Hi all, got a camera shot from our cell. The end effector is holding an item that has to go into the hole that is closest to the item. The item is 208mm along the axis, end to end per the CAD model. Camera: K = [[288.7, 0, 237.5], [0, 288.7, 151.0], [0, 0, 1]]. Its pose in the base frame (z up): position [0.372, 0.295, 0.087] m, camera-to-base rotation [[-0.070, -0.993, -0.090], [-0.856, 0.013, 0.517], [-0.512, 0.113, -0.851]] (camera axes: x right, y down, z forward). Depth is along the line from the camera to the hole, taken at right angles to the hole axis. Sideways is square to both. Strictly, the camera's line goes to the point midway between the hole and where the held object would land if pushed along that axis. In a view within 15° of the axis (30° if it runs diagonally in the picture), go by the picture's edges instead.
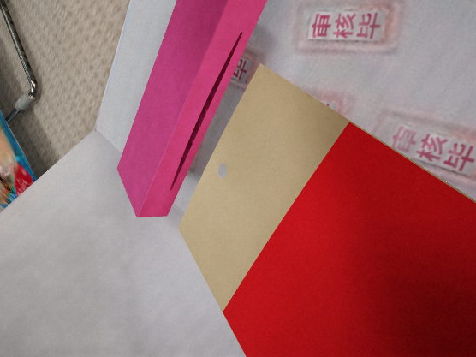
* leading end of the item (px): [212, 155]
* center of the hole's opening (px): [200, 119]
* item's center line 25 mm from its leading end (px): [252, 203]
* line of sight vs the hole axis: 39°
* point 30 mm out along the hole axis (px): [240, 164]
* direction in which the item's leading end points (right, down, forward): [-0.52, -0.56, 0.64]
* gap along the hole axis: 17.6 mm
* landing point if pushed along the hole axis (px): [192, 130]
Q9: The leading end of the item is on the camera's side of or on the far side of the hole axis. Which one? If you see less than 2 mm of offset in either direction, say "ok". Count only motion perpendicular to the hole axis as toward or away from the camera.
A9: ok
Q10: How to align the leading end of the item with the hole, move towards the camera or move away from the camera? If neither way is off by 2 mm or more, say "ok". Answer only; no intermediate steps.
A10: ok
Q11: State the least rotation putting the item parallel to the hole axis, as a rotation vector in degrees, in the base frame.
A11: [-1, 1, 1]
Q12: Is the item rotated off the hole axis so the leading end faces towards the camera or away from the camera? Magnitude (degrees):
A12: 1° towards
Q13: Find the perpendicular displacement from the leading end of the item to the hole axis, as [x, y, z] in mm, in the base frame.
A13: [3.9, -3.3, -1.5]
